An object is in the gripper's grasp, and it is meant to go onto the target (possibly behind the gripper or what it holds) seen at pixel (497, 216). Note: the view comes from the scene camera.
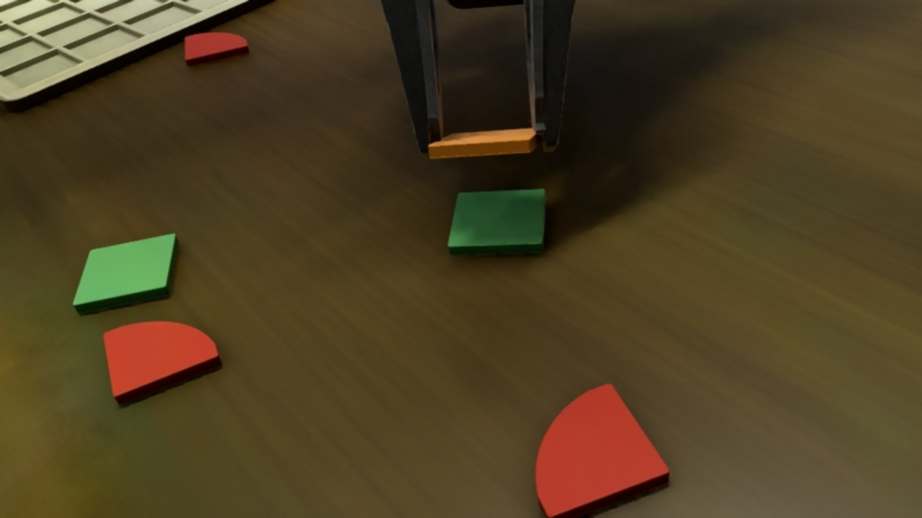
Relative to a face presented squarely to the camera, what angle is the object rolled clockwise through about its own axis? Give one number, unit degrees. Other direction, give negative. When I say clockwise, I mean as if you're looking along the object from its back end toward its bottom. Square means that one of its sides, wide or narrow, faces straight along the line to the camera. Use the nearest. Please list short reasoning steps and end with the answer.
Across its bottom, its midline runs from (441, 152) to (537, 146)
Square to the camera, that would run from (440, 153) to (538, 144)
So it's rolled about 12° clockwise
Answer: +12

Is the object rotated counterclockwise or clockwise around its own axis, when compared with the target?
Clockwise

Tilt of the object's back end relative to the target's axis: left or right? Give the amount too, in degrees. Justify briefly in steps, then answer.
Bottom at (489, 149)
10 mm back along its center line: (485, 108)
If it were straight, that would be at (484, 113)
The difference has a component of 1.8 px right
At about 4.08 px/mm, that's 1.8 / 4.08 = 0.4 mm
Its back end leans asin(0.4 / 10) = 2° that way, so its bottom points left
Answer: Right, 2°

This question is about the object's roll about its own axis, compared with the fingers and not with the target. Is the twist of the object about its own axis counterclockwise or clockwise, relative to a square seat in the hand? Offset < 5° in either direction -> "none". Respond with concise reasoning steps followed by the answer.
Across its bottom, its midline runs from (441, 152) to (537, 146)
Square in the fingers, that would run from (440, 153) to (538, 144)
So it's rolled about 12° clockwise
Answer: Clockwise

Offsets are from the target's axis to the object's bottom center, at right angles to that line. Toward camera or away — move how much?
3.0 mm away from the camera.

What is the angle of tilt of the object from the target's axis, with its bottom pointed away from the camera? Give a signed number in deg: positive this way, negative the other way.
-24

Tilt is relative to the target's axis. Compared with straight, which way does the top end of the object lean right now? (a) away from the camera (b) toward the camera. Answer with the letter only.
a
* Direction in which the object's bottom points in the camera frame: [0.09, 0.97, 0.24]
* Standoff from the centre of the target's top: 23.1 mm
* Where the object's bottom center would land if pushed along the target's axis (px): (498, 223)
